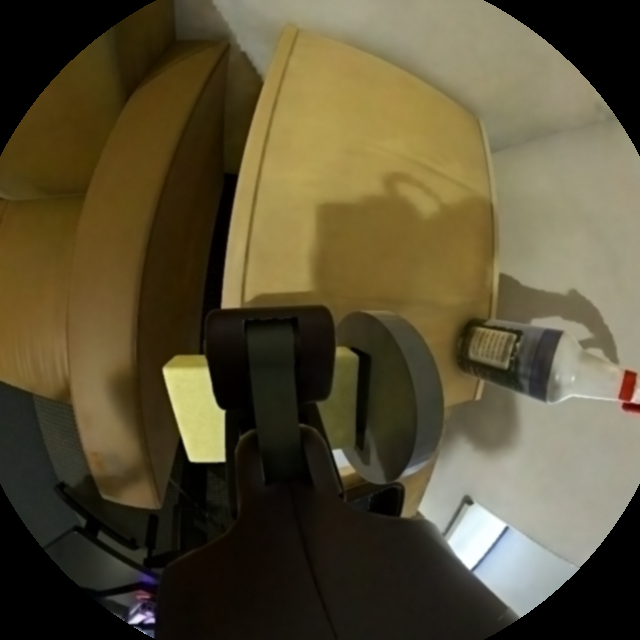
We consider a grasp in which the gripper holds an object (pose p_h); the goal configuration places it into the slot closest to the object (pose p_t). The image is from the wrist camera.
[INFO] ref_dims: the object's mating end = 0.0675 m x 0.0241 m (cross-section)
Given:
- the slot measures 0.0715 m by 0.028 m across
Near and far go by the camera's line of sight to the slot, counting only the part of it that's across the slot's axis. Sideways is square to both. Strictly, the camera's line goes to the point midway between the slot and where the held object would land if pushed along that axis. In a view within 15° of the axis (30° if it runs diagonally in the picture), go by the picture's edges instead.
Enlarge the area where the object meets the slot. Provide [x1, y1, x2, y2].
[70, 260, 410, 600]
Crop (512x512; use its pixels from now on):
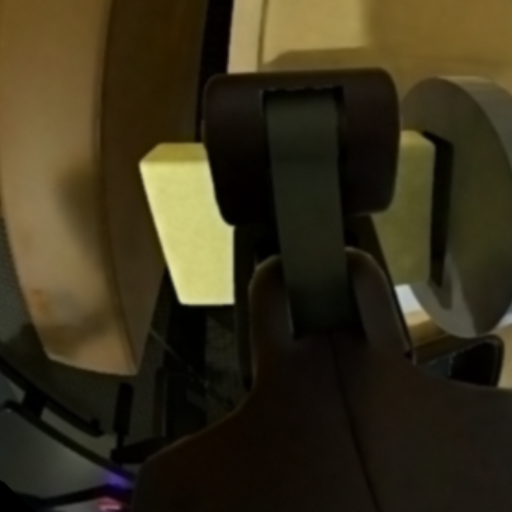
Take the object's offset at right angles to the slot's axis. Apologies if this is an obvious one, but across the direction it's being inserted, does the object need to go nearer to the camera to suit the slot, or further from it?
further
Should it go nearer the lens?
No
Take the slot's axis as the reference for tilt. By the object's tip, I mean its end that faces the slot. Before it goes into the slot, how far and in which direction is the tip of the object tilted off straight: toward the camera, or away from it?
6° toward the camera
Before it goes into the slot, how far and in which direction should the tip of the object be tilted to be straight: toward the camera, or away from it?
6° away from the camera
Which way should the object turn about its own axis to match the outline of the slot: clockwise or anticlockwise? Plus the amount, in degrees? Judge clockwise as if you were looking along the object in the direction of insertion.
Anticlockwise, 1 degree
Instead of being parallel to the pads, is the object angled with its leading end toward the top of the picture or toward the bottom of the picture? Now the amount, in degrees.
0 degrees
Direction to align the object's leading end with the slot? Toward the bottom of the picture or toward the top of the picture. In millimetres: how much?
Down, 2 mm
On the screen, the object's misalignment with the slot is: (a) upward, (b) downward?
(a) upward
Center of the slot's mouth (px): (432, 211)
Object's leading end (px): (425, 207)
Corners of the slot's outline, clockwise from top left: (421, 128), (454, 143), (441, 290), (415, 261)
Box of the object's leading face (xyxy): [414, 130, 438, 281]
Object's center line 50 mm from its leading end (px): (311, 222)
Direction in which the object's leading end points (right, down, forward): [0.97, -0.05, 0.25]
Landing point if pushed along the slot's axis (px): (434, 206)
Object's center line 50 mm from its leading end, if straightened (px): (312, 224)
